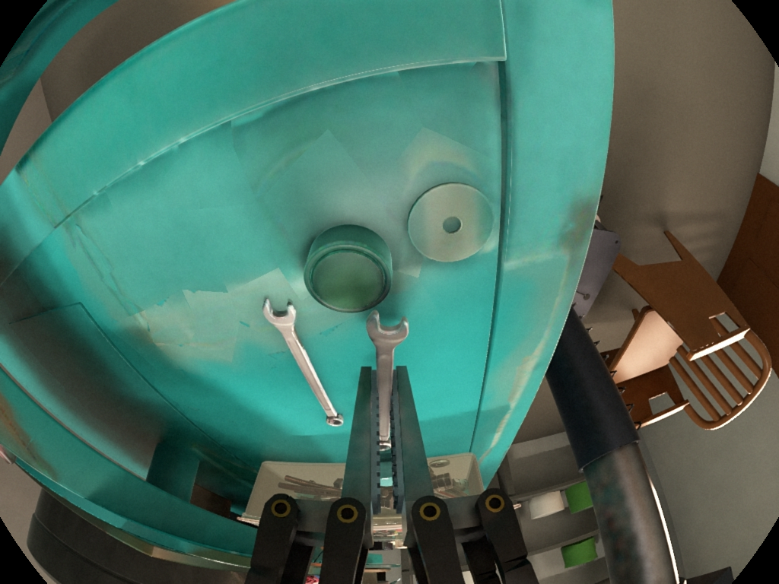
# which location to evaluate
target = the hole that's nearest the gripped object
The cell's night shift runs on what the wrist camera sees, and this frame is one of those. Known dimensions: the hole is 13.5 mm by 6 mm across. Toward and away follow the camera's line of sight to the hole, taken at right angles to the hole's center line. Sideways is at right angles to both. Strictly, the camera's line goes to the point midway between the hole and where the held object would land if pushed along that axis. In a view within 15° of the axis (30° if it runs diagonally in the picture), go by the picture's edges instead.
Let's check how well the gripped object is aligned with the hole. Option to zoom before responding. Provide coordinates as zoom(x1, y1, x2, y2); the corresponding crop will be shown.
zoom(330, 390, 430, 490)
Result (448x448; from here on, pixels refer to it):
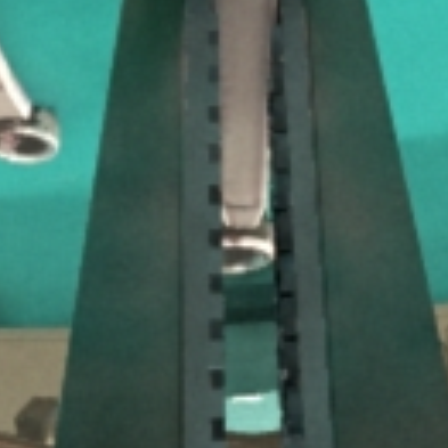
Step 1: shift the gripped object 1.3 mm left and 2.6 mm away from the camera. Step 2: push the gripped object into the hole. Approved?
No. That move goes the wrong way. Tilt the gripped object's tail end 7° left and 4° away from the camera, pivoting on its leading end. Move the gripped object 1.3 mm left and 2.6 mm towards the camera. Then guide it straight in.
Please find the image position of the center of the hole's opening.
[237, 304]
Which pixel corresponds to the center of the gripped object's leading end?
[227, 257]
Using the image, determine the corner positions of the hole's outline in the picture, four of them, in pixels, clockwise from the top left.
[188, 287], [285, 281], [286, 320], [189, 326]
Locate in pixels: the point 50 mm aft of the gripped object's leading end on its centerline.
[225, 94]
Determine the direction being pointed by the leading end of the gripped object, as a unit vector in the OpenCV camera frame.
[-0.02, 0.75, 0.66]
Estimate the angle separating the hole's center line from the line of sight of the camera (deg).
21°
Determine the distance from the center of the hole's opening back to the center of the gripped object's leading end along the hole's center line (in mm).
11.4 mm
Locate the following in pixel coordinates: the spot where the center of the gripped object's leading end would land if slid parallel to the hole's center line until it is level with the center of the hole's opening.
[239, 285]
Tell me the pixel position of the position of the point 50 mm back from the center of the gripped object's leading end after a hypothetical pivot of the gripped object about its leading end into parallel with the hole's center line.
[159, 87]
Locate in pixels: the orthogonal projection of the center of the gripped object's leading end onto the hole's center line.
[225, 277]
